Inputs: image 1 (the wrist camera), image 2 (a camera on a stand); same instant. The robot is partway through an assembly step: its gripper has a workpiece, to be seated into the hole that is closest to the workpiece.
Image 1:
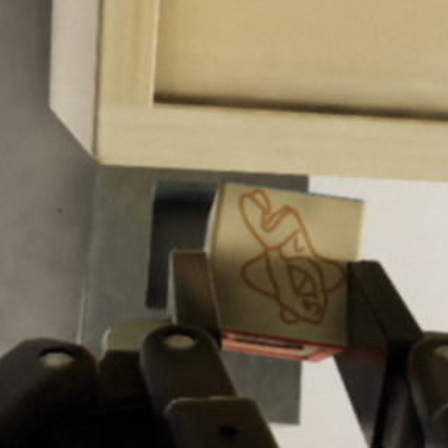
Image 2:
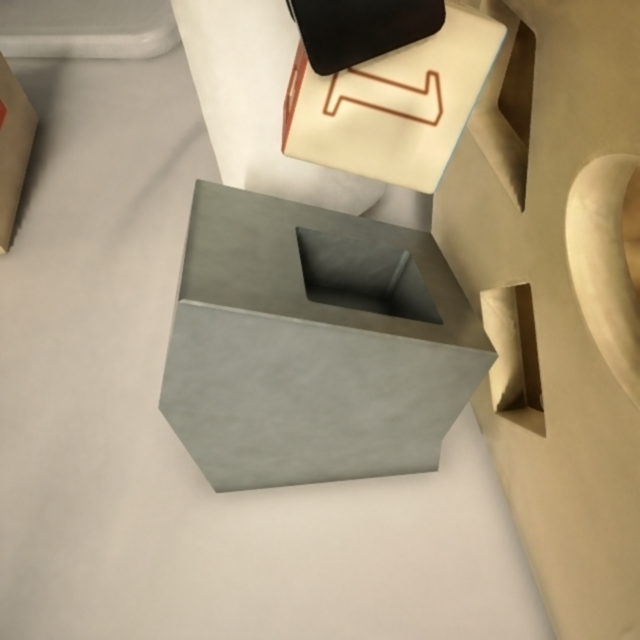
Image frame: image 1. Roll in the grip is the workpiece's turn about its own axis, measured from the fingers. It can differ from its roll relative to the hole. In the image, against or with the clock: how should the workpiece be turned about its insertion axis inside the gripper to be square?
against the clock
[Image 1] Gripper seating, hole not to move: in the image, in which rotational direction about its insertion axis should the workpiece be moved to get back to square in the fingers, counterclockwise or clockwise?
Counterclockwise
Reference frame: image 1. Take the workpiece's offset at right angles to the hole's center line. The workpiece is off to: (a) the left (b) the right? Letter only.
b
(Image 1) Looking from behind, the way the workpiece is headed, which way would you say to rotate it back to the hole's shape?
Counterclockwise.
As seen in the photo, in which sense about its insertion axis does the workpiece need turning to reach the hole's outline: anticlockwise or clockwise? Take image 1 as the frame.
anticlockwise
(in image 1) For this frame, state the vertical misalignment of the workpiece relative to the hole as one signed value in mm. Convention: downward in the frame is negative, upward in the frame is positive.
-18.1 mm
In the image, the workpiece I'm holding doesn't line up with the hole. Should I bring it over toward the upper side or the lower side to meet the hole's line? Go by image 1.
upper
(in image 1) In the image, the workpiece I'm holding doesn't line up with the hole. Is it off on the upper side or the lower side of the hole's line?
lower
